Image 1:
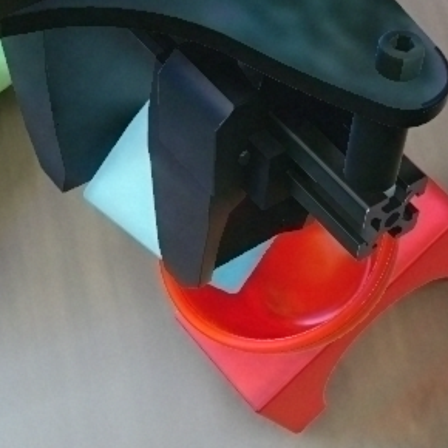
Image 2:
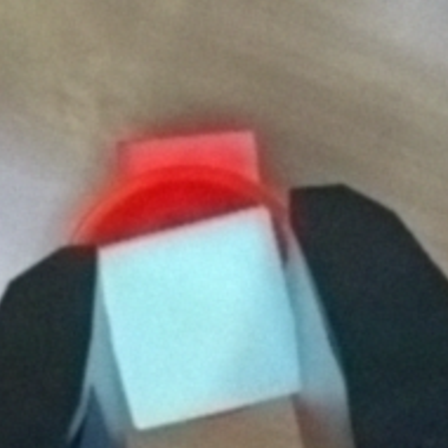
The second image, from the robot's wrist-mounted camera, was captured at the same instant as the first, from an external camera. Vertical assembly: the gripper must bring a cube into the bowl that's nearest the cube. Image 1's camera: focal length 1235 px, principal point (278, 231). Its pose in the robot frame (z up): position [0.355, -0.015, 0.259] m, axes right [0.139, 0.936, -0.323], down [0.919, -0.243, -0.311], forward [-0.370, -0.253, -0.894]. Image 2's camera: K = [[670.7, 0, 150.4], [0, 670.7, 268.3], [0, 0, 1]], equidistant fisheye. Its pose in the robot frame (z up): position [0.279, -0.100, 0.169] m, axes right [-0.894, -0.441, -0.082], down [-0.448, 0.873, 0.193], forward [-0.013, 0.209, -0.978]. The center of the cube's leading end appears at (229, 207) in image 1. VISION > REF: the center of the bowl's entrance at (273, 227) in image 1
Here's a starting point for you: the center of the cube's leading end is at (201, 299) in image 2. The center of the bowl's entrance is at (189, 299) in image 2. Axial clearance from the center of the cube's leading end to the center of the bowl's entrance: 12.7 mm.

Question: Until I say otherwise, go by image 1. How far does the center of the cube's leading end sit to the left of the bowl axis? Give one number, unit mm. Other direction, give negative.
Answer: 4
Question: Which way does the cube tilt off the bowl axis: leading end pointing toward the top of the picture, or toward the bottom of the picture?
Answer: up
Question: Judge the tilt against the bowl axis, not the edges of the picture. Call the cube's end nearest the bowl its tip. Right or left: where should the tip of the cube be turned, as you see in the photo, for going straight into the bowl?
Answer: left
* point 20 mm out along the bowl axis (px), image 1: (235, 191)
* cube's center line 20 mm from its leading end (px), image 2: (200, 319)
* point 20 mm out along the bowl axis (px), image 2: (185, 331)
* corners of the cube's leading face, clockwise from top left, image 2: (111, 244), (254, 207), (290, 354), (150, 388)
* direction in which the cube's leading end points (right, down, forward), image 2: [0.08, -0.08, 0.99]
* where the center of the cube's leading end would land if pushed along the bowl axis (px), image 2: (202, 282)
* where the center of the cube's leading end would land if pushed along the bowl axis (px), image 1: (253, 229)
